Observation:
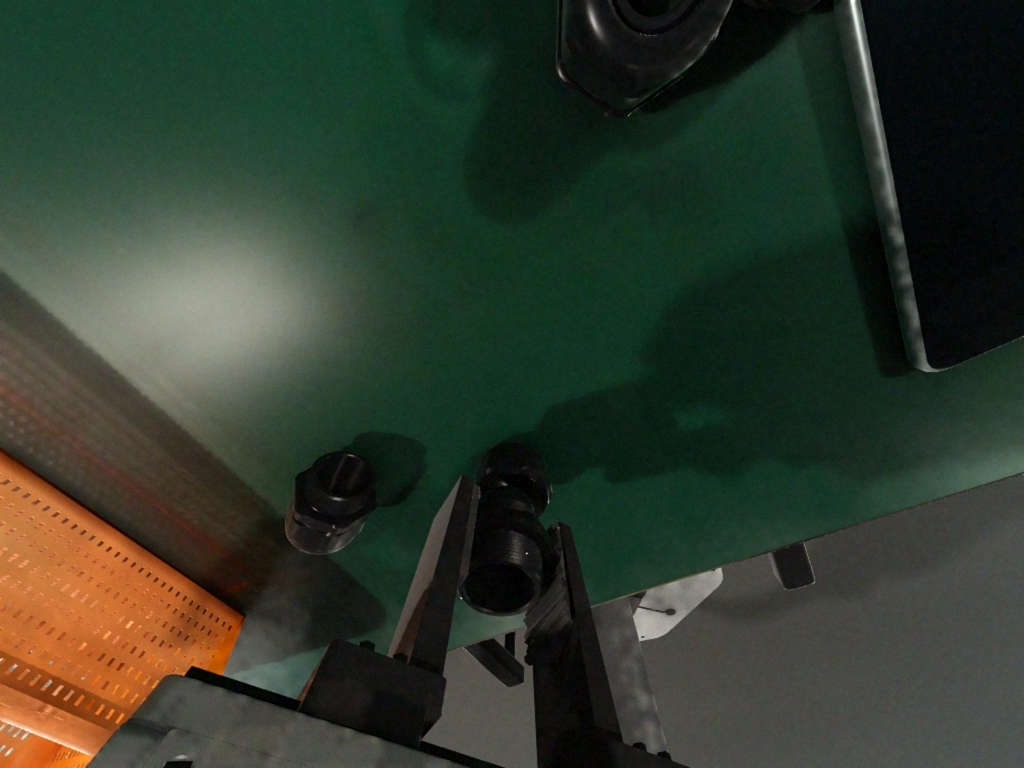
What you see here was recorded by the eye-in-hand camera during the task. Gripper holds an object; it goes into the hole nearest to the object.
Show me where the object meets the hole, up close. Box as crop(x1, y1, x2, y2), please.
crop(360, 370, 600, 610)
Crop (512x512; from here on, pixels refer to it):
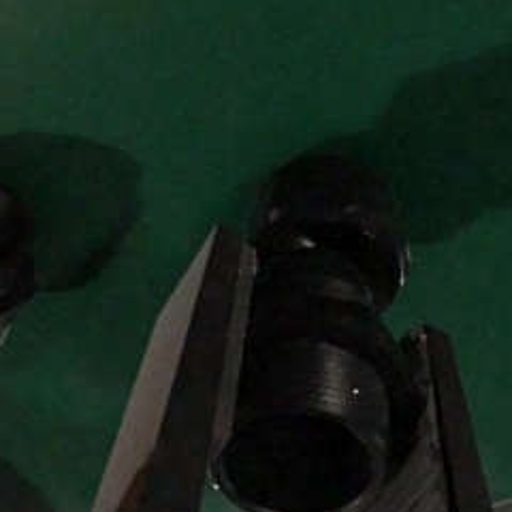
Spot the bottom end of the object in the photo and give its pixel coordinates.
[310, 282]
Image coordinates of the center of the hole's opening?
[323, 275]
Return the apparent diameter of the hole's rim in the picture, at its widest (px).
139
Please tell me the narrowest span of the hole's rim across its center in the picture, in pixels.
102
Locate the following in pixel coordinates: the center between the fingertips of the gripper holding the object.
[304, 329]
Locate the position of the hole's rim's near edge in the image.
[326, 222]
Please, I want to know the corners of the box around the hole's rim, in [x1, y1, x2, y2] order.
[254, 222, 392, 324]
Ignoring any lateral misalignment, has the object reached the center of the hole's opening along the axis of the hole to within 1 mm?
no
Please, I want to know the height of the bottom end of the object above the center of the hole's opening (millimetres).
5.3
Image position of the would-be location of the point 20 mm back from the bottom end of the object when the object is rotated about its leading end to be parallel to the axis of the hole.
[305, 355]
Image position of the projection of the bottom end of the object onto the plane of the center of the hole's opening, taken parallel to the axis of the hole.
[311, 265]
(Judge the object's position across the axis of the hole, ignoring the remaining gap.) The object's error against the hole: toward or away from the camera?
Toward
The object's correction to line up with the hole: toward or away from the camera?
Away
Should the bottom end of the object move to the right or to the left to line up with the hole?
right
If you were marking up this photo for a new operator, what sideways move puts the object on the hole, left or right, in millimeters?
Right, 2.9 mm
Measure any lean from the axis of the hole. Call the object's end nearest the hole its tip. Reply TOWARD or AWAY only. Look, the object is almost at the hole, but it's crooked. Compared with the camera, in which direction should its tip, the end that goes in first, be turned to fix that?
TOWARD
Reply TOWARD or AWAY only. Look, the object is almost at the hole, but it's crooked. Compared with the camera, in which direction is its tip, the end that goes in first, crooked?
AWAY
